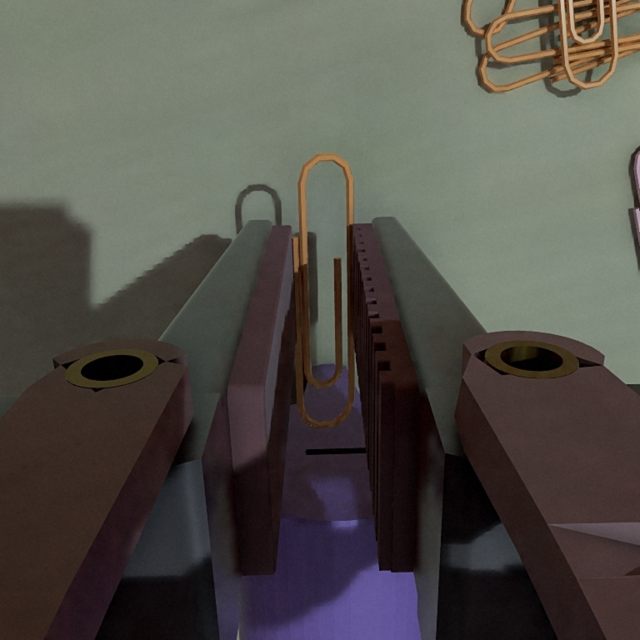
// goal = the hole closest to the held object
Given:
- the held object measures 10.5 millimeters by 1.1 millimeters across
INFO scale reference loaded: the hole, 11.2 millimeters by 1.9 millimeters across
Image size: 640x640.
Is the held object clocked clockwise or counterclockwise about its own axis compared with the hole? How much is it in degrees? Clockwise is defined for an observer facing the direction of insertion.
14° counterclockwise
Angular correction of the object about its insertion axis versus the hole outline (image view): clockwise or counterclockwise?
clockwise
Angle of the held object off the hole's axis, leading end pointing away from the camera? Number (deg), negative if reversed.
-1
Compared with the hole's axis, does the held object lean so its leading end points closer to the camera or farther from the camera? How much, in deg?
1° closer
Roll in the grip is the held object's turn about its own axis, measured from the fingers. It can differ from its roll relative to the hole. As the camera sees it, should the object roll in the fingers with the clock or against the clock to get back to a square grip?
with the clock
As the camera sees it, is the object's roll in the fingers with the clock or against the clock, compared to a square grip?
against the clock
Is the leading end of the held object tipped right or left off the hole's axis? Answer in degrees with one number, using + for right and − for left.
0
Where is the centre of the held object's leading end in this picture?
(326, 427)
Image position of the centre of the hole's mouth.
(336, 451)
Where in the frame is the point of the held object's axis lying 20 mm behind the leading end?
(324, 321)
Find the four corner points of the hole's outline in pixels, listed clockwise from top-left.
(304, 449), (367, 447), (368, 453), (304, 455)
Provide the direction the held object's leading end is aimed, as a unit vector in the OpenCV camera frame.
[0.02, 0.93, 0.36]
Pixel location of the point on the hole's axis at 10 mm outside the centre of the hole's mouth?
(335, 401)
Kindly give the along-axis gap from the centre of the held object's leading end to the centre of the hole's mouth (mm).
4.7
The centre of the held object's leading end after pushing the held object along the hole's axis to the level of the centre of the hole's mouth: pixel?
(327, 450)
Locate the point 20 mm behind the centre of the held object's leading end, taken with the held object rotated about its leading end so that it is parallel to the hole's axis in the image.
(325, 322)
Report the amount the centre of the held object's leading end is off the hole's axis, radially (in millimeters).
1.6
